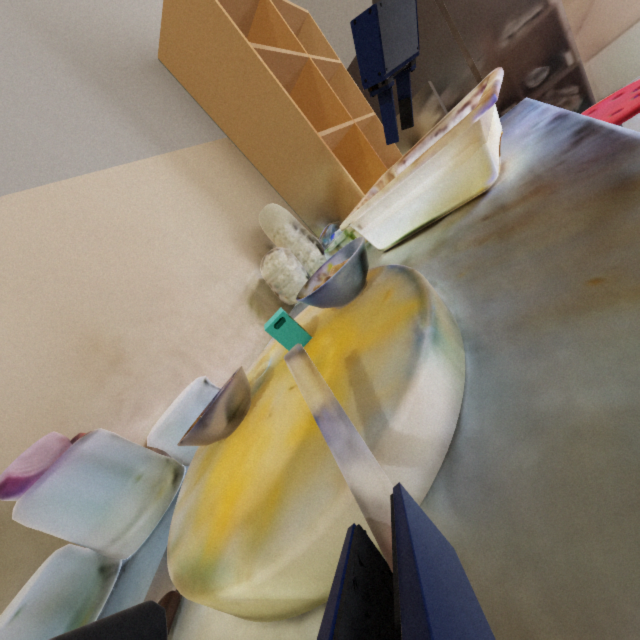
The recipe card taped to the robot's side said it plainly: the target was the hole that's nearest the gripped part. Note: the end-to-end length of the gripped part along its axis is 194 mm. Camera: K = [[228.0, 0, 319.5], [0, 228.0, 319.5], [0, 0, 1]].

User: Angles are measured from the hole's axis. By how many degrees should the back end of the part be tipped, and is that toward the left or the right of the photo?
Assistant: 13°, toward the left.
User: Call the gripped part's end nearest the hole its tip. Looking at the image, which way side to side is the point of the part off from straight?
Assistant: Left
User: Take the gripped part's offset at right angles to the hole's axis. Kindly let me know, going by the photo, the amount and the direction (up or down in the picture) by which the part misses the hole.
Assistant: Up, 6.6 mm
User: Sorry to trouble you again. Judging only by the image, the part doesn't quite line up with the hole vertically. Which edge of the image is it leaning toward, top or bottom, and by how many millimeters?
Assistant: Top, 6.6 mm
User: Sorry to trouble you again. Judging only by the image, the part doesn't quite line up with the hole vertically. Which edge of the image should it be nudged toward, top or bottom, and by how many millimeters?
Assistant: Bottom, 6.6 mm
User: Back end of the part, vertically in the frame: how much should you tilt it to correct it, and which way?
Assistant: 21°, up
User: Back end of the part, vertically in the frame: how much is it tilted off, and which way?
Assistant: 21°, down
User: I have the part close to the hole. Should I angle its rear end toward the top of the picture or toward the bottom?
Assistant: Top
